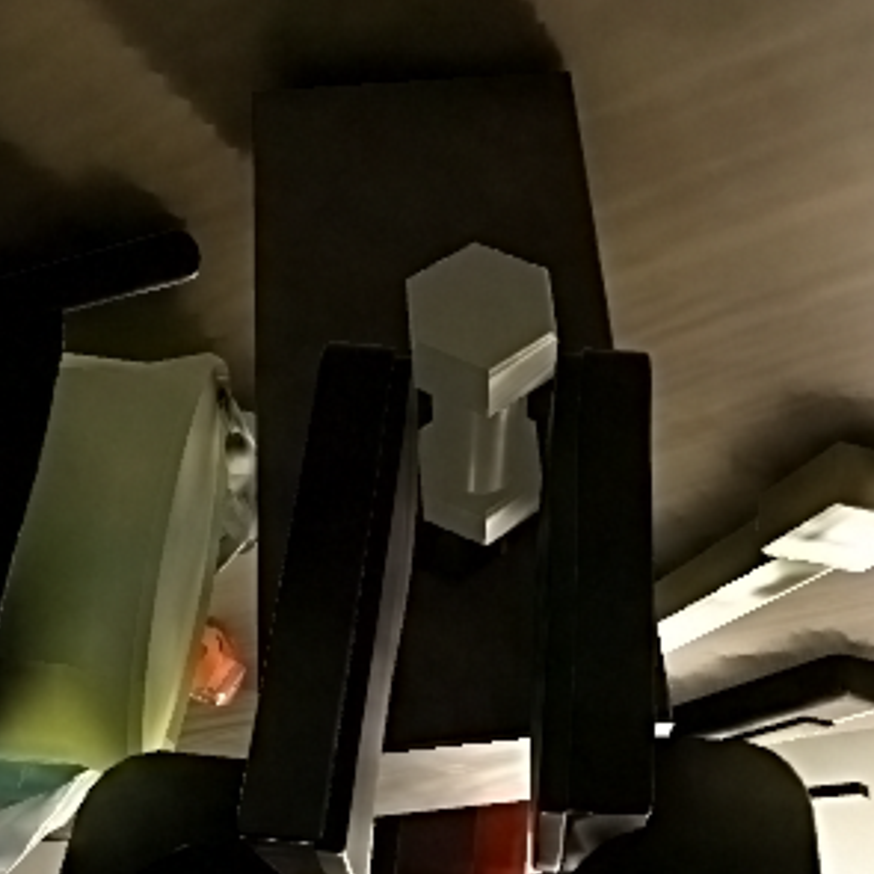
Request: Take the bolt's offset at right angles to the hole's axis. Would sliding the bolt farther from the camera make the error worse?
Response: No
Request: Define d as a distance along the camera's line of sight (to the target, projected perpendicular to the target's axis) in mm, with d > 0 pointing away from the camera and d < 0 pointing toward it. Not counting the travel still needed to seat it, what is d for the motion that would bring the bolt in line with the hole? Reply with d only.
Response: 3.4
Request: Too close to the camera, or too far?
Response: Too close.
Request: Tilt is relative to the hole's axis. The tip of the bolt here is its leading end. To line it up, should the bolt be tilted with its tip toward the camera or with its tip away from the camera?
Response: Tilt it 2° with its tip away from the camera.
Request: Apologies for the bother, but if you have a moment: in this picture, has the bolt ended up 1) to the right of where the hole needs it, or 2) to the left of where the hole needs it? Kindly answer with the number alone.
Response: 1
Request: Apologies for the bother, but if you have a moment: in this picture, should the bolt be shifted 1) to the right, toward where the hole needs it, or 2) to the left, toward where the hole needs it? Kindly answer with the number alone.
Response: 2
